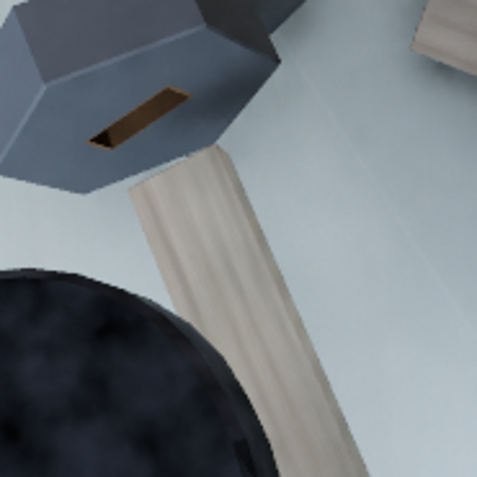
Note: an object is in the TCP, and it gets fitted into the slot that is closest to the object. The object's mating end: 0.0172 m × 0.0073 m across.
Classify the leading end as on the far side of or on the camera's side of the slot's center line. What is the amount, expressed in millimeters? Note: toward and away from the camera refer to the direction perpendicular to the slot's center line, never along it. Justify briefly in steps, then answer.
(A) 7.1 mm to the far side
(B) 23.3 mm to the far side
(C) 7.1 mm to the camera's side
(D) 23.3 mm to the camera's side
Leading end at [177, 170], slot at [139, 119]
Gap along the axis ≈ 14.8 mm
Pushed straight in, it lands at [145, 97]
Its miss has a component of 17.4 px towards the camera
Scale that way ≈ 2.45 px/mm
Offset = 17.4 / 2.45 = 7.1 mm
So: C
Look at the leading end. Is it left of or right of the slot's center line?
right
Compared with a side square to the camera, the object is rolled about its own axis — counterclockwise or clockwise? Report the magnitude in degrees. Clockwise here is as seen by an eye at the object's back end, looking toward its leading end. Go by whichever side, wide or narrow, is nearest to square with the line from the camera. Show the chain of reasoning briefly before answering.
Across its leading end, its midline runs from [133, 194] to [222, 147]
Square to the camera, that would run from [130, 190] to [224, 150]
So it's rolled about 13° counterclockwise
So: 13 degrees counterclockwise
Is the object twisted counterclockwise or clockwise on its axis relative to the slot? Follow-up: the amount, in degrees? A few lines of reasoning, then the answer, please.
Across its leading end, its midline runs from [133, 194] to [222, 147]
Matched to the slot, that would run from [138, 196] to [218, 145]
So it's rolled about 11° clockwise
So: 11 degrees clockwise
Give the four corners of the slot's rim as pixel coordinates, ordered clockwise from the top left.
[88, 141], [166, 87], [190, 97], [113, 148]
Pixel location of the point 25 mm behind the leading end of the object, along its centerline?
[234, 303]
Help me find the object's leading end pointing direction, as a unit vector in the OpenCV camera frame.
[-0.38, -0.87, 0.32]
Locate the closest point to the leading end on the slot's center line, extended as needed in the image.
[170, 190]
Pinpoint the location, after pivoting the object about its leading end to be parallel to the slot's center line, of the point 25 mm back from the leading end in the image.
[235, 302]
